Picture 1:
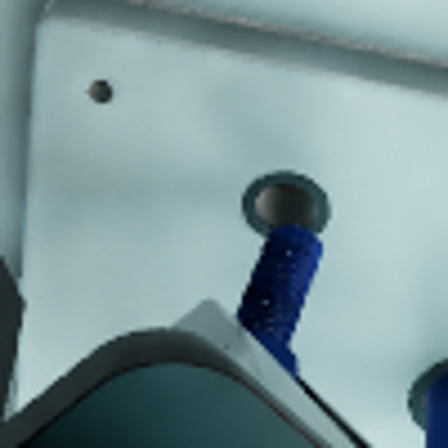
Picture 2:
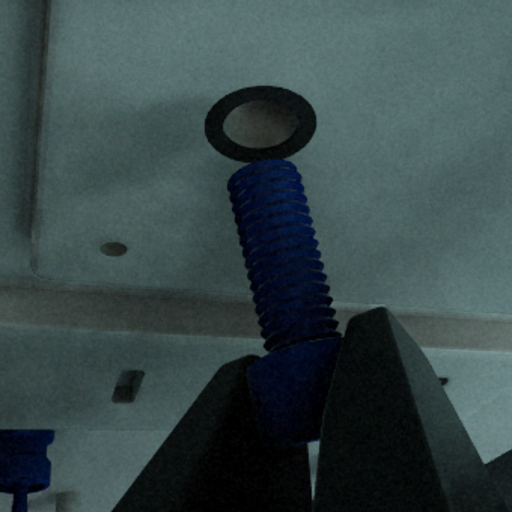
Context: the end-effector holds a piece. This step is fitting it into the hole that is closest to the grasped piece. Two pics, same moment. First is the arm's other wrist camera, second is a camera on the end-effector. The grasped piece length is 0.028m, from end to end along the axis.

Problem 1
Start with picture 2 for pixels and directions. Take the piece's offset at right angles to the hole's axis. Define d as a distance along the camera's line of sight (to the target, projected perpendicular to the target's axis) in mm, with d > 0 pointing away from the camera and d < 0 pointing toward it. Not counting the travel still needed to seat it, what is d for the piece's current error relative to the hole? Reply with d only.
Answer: -2.3

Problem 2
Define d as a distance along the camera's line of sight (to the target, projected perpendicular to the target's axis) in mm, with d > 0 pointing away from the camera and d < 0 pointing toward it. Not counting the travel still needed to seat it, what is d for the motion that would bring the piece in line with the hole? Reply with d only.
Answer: 2.3

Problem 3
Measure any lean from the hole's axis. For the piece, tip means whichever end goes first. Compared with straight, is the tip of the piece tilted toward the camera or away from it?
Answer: The tip is tilted 12° toward the camera.

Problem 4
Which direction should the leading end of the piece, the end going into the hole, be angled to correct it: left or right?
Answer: right

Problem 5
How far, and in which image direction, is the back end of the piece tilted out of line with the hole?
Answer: 7° to the right
